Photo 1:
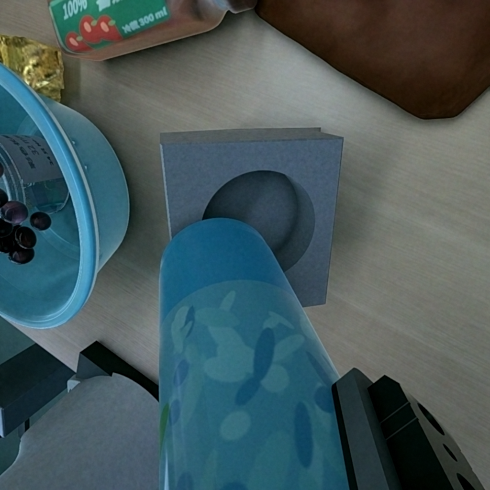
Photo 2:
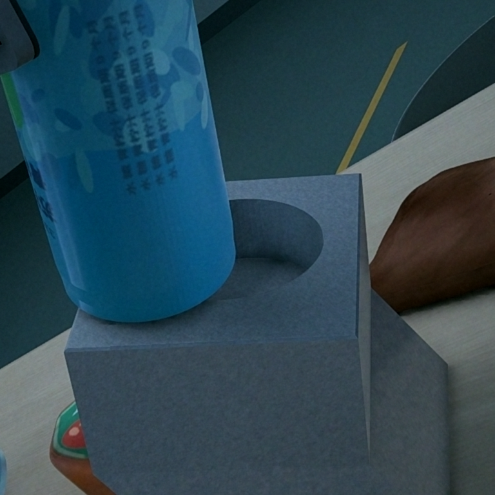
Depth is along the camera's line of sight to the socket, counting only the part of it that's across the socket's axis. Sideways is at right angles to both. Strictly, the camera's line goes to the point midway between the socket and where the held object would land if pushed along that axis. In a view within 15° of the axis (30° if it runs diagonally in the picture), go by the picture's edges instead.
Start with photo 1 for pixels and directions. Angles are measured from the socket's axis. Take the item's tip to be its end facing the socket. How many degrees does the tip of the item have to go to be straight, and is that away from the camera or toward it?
6°, away from the camera

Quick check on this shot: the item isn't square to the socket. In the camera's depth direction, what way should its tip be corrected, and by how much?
Away from the camera, 6°

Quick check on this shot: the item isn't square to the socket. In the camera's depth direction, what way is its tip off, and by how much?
Toward the camera, 6°

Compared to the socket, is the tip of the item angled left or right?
Right.

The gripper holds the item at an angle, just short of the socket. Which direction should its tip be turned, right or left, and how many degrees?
Left, 3 degrees

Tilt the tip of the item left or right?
Left

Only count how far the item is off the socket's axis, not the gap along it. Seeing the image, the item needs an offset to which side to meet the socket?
The right

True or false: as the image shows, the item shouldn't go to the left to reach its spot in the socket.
True

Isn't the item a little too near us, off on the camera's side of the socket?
No

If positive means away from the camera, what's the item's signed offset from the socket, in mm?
+5 mm
